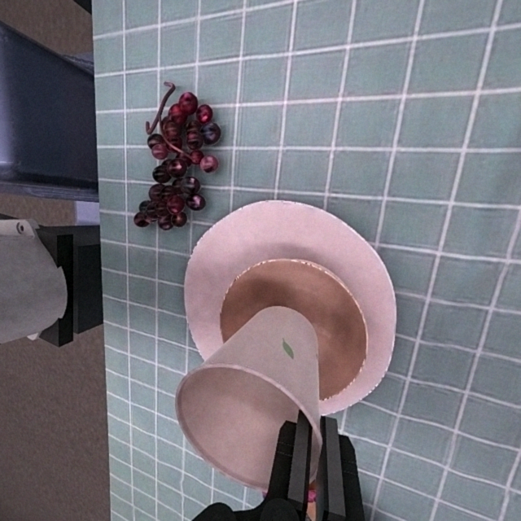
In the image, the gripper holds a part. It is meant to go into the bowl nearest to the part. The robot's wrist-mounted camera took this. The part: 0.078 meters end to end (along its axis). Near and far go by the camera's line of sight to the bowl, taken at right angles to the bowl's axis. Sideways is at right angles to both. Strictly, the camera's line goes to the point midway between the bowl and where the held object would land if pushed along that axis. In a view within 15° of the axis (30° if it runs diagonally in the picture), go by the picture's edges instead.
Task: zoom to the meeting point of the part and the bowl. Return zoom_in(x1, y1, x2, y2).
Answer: zoom_in(140, 180, 420, 460)
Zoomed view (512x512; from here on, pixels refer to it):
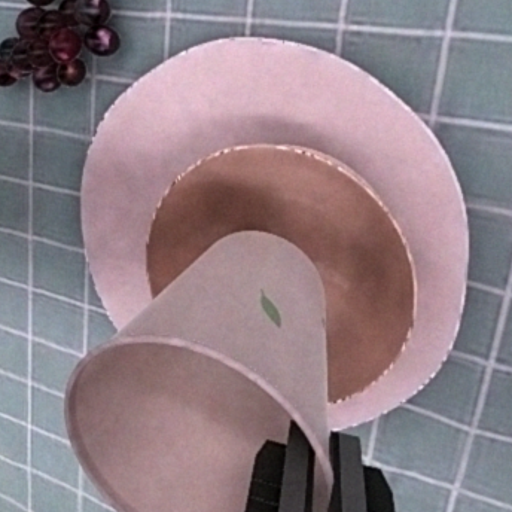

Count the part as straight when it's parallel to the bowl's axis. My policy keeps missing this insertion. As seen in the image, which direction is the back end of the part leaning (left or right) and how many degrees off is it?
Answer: Right, 4 degrees

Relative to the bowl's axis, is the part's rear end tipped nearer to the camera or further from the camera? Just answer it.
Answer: further

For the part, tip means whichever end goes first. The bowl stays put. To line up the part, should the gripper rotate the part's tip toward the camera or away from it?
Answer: Rotate the tip 6° away from the camera.
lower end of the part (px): (260,286)
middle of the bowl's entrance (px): (267,280)
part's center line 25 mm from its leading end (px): (244,325)
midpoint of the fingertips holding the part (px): (318,480)
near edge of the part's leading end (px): (288,239)
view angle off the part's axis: 37°
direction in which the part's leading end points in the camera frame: [0.32, -0.29, 0.90]
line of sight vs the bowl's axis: 29°
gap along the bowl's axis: 0.0070 m
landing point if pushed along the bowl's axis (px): (265,278)
